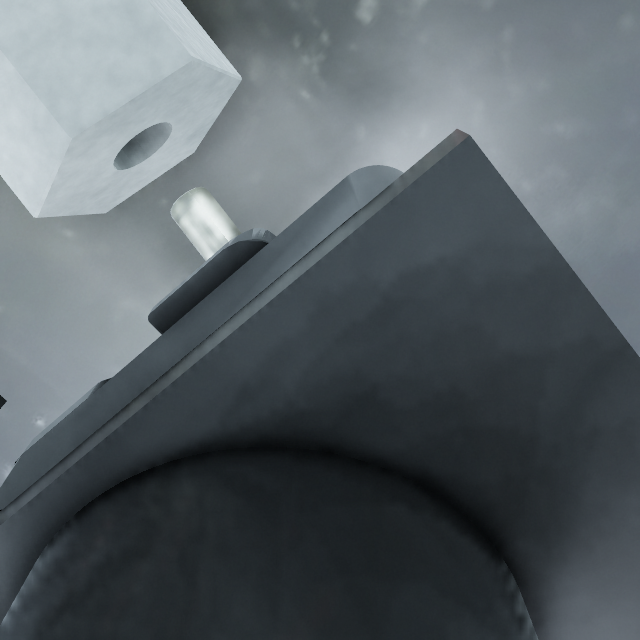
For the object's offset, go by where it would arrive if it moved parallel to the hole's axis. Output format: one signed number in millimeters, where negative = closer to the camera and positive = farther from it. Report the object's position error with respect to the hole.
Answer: 5.2
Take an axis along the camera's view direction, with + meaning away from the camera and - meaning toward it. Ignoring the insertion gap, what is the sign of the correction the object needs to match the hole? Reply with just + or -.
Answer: -
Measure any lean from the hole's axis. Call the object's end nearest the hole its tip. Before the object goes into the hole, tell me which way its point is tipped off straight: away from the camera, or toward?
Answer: Away
